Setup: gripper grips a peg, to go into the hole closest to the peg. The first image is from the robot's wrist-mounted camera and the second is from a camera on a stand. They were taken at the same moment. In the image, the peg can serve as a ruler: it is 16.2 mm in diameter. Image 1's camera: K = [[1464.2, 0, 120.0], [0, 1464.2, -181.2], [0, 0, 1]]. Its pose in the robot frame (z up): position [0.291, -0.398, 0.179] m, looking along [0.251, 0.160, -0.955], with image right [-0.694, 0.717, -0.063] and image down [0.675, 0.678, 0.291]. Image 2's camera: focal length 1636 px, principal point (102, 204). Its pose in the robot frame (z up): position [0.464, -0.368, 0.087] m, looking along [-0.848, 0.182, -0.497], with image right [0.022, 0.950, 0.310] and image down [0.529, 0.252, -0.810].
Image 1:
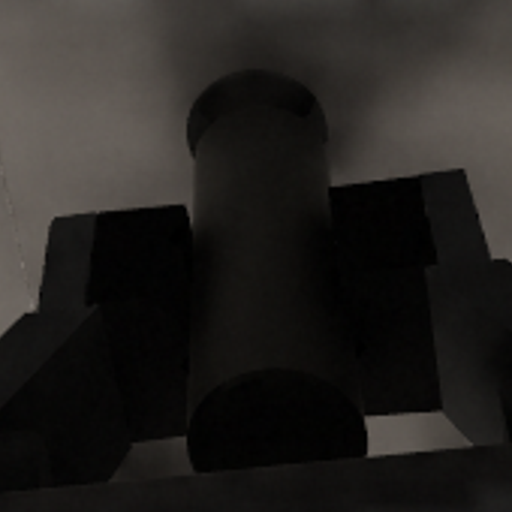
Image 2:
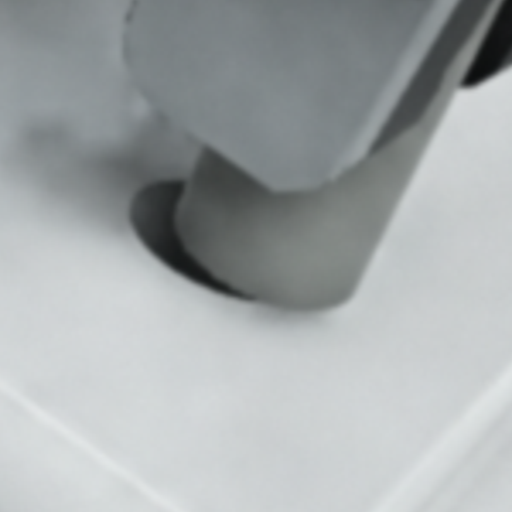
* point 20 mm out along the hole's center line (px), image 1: (261, 224)
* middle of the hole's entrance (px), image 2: (225, 237)
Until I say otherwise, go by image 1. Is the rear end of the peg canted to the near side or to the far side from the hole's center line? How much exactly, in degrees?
far side, 0.4°
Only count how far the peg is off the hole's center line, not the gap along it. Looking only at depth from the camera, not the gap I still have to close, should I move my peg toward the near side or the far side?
Toward the near side.
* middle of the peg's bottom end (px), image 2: (264, 252)
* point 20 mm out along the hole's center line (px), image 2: (315, 31)
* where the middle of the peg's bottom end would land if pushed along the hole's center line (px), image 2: (260, 260)
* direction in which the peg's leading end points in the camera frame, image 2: [-0.32, 0.81, 0.50]
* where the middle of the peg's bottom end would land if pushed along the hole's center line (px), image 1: (260, 159)
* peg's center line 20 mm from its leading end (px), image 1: (266, 259)
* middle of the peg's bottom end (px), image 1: (260, 163)
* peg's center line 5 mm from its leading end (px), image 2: (286, 203)
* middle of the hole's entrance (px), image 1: (256, 133)
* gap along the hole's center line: 1 mm
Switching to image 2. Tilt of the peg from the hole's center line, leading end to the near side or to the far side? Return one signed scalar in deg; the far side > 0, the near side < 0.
0.1
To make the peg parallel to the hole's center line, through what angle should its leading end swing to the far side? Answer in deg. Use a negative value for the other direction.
-0.1
